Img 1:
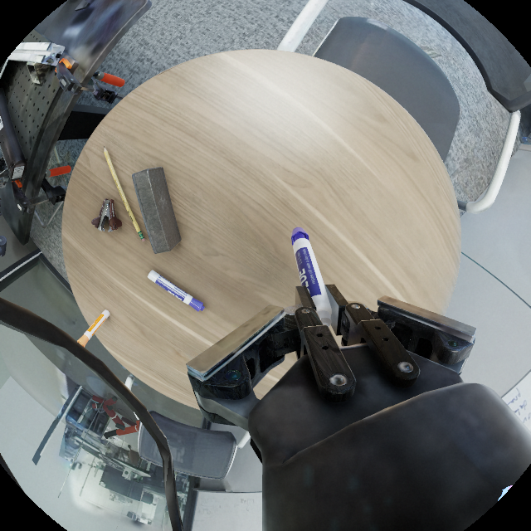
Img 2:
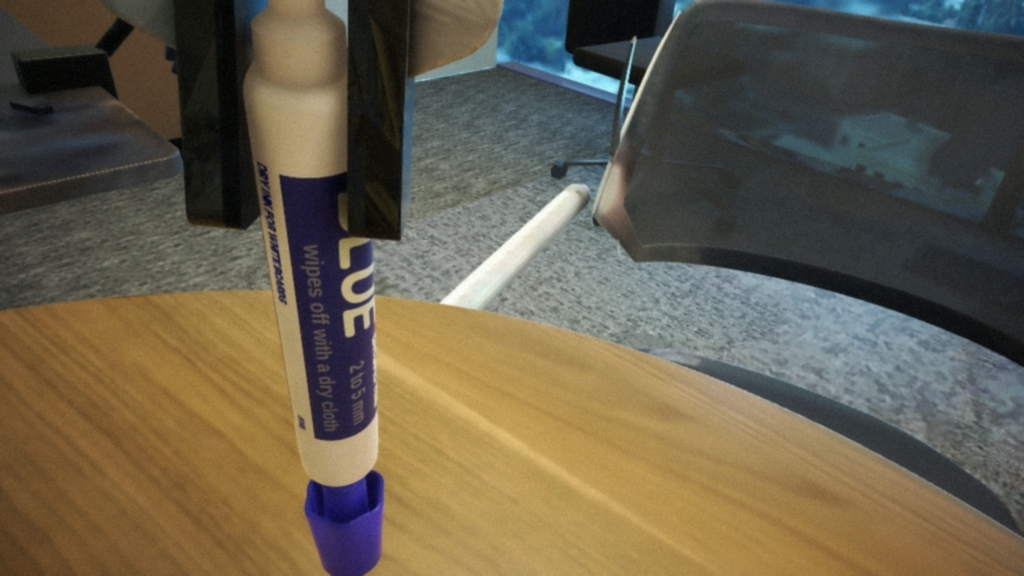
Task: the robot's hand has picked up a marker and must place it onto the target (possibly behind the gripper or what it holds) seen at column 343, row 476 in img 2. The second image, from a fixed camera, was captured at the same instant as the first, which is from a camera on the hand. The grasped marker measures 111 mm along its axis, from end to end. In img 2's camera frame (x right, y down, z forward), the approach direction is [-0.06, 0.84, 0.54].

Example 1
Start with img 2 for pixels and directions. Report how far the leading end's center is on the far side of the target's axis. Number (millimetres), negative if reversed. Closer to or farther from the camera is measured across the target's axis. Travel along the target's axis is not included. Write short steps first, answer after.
Img 2: leading end at [340, 454], target at [343, 476]
Img 1: leading end at [301, 245], target at [300, 242]
Let g be the gap along the axis, d the offset away from img 2's camera, and s the offset to the right in img 2
s ≈ -0.2 mm
In img 2 it looks 5.0 mm out along the axis: 0.68 g + 0.74 d = 5.0
In img 1 it looks 3.1 mm out along the axis: 0.36 g - 0.93 d + 0.02 s = 3.1
Solving: g = 7.7 mm, d = -0.3 mm
Final answer: -0.3
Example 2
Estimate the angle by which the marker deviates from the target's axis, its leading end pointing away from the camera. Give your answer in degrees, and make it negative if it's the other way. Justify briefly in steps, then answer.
Leading end at [340, 454]
50 mm back along its center line: [324, 293]
If it were straight, that would be at [319, 266]
The difference has a component of 23.9 px toward the camera
At about 2.83 px/mm, that's 23.9 / 2.83 = 8.4 mm
Its rear end leans asin(8.4 / 50) = 10° that way, so its leading end points away from the camera
Final answer: 10
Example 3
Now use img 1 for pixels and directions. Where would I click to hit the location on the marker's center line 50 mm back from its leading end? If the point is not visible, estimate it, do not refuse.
[310, 277]
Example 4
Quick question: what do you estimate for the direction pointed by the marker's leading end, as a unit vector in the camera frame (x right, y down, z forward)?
[-0.01, -0.58, 0.81]
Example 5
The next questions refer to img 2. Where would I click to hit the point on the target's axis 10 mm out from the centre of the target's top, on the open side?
[339, 446]
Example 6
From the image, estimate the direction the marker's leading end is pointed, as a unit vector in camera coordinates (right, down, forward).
[-0.12, 0.74, 0.66]
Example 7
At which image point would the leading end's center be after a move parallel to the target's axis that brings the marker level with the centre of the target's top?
[342, 477]
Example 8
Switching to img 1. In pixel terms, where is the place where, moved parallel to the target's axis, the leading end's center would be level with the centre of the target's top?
[300, 242]
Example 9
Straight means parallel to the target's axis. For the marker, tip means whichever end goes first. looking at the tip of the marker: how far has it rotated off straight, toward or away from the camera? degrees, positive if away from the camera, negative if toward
-10°
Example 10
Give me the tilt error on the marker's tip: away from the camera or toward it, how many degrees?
Toward the camera, 10°
